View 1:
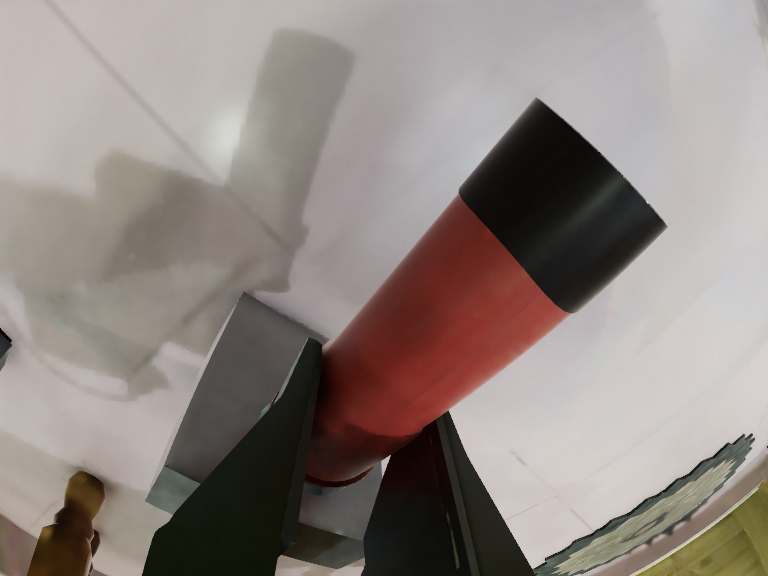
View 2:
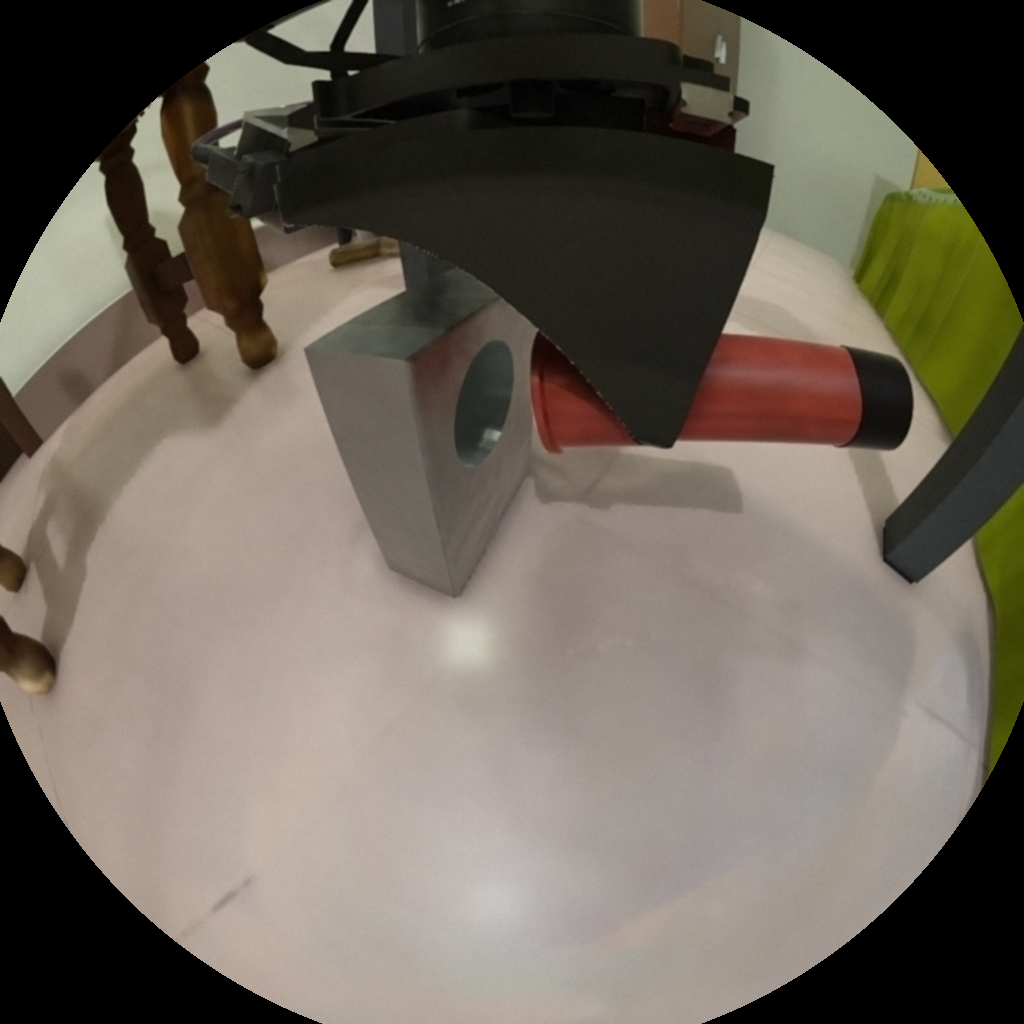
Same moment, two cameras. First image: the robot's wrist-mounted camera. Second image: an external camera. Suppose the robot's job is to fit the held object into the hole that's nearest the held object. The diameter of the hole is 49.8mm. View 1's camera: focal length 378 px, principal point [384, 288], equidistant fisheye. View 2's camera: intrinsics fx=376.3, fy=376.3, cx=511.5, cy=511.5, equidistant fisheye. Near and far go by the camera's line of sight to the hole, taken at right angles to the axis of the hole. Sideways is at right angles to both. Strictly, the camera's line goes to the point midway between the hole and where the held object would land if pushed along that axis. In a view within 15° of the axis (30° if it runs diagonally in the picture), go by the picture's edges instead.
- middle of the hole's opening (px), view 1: [307, 444]
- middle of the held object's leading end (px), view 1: [324, 431]
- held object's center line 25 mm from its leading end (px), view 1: [352, 406]
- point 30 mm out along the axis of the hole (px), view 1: [346, 408]
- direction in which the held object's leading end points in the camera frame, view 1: [-0.50, 0.62, 0.60]
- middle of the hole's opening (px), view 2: [487, 403]
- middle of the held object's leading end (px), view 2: [549, 389]
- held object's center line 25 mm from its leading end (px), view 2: [620, 386]
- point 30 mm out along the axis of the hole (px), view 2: [563, 423]
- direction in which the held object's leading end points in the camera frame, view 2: [-0.93, -0.03, 0.36]
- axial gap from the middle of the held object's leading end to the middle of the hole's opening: 22.1 mm
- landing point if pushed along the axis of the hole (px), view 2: [492, 377]
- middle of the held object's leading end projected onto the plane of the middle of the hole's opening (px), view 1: [296, 457]
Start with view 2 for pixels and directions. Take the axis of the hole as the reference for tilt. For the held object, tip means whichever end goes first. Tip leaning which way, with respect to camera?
Away from the camera.
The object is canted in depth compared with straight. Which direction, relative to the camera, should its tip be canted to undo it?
Toward the camera
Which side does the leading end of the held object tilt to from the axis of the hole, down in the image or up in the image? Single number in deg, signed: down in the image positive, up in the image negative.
+17.0
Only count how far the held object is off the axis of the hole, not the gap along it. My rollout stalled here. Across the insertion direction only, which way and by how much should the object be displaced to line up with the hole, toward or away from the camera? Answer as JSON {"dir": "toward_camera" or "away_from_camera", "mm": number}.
{"dir": "away_from_camera", "mm": 1.3}
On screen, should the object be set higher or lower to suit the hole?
lower
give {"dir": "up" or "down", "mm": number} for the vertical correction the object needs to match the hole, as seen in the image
{"dir": "down", "mm": 10.4}
